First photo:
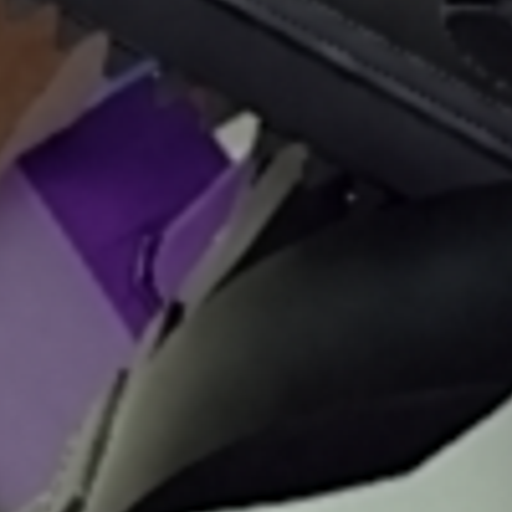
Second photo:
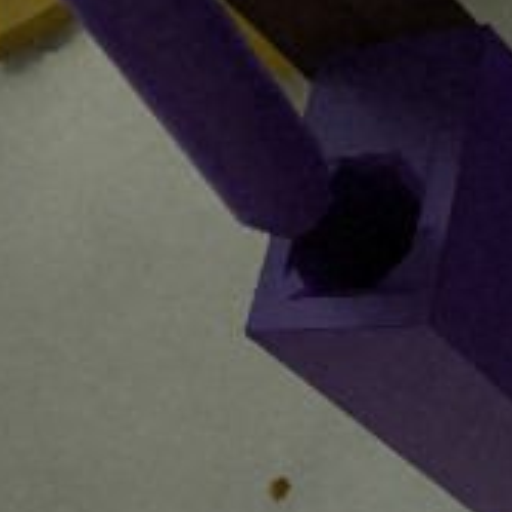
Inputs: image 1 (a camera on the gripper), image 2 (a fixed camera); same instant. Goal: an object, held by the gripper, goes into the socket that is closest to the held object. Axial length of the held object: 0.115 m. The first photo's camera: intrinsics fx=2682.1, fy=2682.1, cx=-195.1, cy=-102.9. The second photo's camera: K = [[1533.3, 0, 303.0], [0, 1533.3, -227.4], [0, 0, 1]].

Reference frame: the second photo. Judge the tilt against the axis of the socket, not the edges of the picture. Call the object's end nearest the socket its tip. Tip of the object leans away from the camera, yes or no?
Yes

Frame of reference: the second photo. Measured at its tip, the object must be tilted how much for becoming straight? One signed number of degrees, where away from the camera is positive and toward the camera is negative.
-5.9°

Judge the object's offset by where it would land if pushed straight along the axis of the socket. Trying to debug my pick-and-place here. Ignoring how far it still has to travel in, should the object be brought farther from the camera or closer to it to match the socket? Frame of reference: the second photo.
Closer

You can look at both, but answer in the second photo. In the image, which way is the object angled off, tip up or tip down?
Tip down

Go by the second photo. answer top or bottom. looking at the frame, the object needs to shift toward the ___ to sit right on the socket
top

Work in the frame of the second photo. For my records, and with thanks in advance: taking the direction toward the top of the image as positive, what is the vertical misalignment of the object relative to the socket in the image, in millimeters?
-2 mm

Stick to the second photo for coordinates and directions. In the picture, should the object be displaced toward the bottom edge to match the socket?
No
